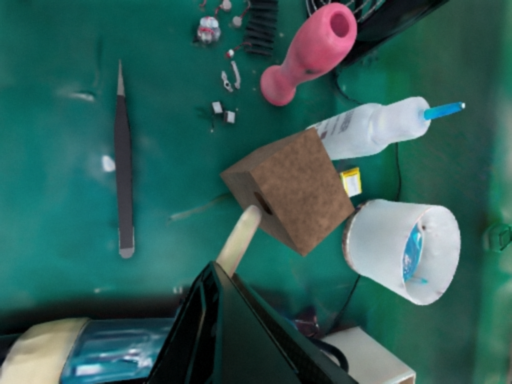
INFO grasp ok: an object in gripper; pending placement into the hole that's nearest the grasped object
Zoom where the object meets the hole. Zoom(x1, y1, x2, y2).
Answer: zoom(180, 160, 300, 280)
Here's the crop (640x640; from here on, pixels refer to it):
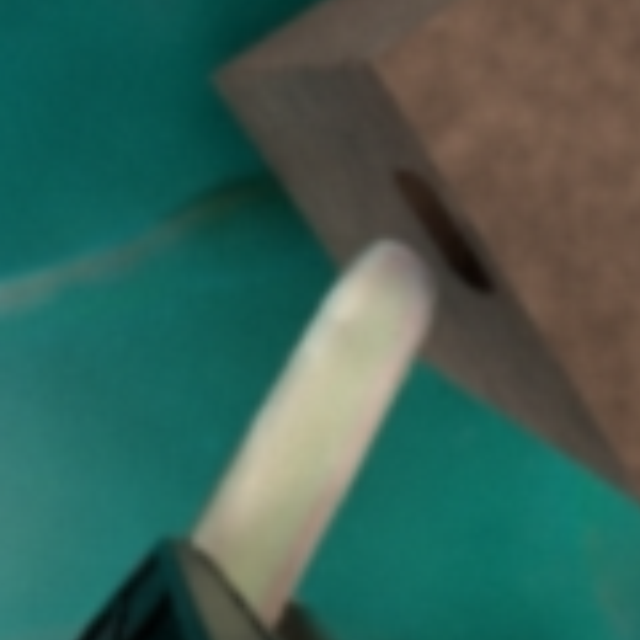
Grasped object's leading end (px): (408, 253)
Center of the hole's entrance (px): (442, 232)
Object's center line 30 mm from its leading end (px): (248, 539)
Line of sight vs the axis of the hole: 75.8°
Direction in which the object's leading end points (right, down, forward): [0.47, -0.81, 0.34]
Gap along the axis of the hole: 4.0 mm
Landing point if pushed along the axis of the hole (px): (440, 229)
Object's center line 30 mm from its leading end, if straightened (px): (152, 450)
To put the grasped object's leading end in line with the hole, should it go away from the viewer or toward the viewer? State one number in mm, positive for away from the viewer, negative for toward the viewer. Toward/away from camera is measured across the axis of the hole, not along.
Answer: -0.3
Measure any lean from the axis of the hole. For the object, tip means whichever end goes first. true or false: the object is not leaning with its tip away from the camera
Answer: false
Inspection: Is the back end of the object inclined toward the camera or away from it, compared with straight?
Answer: The back end is inclined 5.0° toward the camera.
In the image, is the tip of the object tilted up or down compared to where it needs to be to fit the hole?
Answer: up
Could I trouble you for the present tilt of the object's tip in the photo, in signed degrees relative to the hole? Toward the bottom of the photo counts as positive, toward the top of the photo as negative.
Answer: -22.2°
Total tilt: 22.8°
